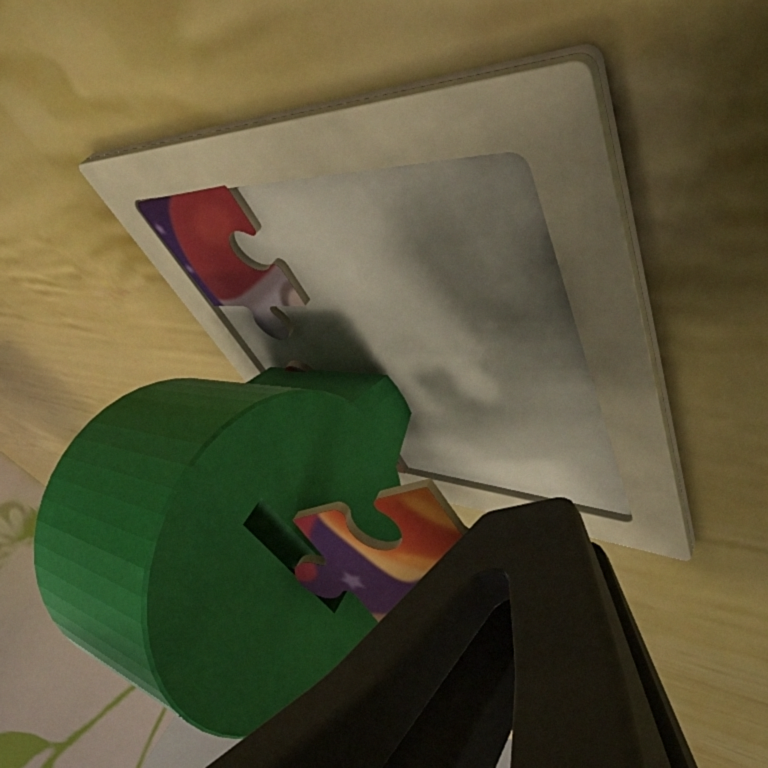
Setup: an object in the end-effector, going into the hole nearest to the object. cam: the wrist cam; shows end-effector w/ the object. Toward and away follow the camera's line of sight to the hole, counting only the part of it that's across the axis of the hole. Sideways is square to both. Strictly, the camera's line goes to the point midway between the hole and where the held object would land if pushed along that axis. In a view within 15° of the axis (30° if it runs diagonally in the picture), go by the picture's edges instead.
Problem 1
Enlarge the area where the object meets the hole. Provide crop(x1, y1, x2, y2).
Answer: crop(140, 370, 520, 750)
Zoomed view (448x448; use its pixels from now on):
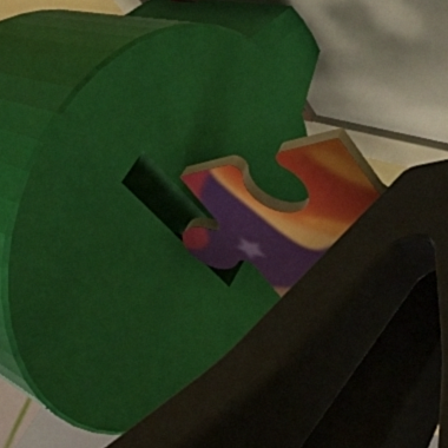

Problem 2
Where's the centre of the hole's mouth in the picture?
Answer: [189, 223]

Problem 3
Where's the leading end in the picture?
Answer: [191, 246]

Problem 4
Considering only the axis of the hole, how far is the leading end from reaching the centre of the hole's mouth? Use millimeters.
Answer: 1 mm

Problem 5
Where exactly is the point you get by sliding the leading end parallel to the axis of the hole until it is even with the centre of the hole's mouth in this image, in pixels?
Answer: [185, 244]

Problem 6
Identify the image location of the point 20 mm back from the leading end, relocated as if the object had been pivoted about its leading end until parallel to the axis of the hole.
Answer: [285, 281]

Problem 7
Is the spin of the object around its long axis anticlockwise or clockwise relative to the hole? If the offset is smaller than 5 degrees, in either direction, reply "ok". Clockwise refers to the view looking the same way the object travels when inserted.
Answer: Clockwise

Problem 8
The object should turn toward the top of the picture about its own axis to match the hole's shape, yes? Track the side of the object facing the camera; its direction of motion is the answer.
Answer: No

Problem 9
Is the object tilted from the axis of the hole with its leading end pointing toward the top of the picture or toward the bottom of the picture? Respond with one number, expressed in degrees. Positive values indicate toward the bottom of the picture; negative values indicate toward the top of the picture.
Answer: 19

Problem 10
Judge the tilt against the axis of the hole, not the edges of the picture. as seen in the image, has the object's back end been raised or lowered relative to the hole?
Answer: it's been raised.

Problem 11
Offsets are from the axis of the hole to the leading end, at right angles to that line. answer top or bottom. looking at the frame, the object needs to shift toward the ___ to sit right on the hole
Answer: top

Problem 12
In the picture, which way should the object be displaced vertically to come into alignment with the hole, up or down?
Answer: Up
